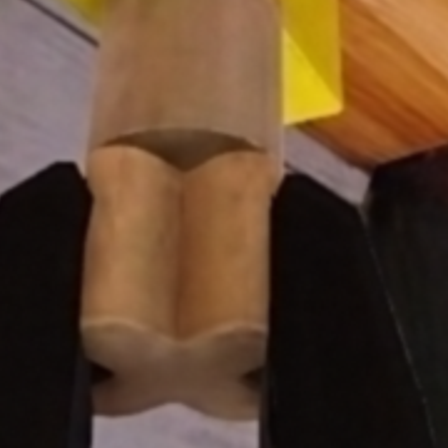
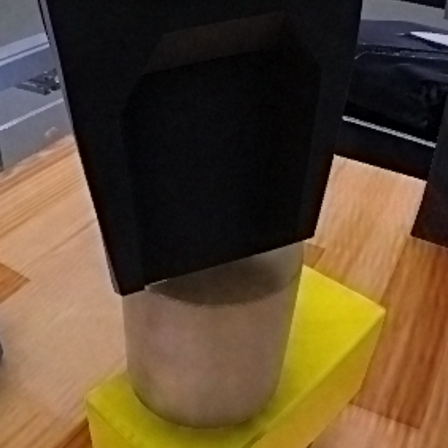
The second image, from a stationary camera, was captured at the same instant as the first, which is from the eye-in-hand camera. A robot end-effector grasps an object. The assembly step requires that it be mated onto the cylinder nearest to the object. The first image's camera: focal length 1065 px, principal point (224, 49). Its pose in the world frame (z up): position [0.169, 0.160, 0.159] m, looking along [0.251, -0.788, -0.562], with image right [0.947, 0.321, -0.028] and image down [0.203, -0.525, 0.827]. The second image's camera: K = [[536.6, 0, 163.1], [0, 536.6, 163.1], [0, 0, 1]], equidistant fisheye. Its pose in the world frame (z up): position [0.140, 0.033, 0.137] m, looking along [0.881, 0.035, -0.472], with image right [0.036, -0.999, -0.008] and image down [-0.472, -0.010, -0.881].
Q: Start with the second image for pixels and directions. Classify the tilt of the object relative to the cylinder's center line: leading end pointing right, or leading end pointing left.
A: Right
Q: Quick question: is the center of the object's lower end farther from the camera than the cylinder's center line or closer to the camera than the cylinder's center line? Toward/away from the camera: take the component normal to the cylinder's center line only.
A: Closer
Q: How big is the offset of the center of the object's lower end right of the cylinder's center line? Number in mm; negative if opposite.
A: -3
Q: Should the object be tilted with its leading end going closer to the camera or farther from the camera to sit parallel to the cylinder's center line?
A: Closer
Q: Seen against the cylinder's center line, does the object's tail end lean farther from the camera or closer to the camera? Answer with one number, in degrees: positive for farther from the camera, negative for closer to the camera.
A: -2
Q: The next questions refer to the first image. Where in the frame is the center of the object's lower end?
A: (181, 204)
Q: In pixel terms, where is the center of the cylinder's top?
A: (184, 176)
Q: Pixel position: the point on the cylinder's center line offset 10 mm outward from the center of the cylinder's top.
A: (180, 241)
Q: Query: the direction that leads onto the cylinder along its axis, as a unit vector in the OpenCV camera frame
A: [0.03, -0.83, 0.56]
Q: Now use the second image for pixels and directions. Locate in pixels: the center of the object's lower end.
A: (193, 212)
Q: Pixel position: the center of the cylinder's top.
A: (211, 242)
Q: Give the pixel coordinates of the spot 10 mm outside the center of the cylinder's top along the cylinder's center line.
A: (214, 185)
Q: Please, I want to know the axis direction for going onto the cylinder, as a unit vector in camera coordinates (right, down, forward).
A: [0.01, 0.88, 0.47]
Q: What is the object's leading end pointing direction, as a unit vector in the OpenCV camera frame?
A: [0.15, 0.86, 0.48]
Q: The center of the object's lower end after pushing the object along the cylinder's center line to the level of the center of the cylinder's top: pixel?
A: (192, 245)
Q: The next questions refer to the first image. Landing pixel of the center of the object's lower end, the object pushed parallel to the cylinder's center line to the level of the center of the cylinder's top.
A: (184, 166)
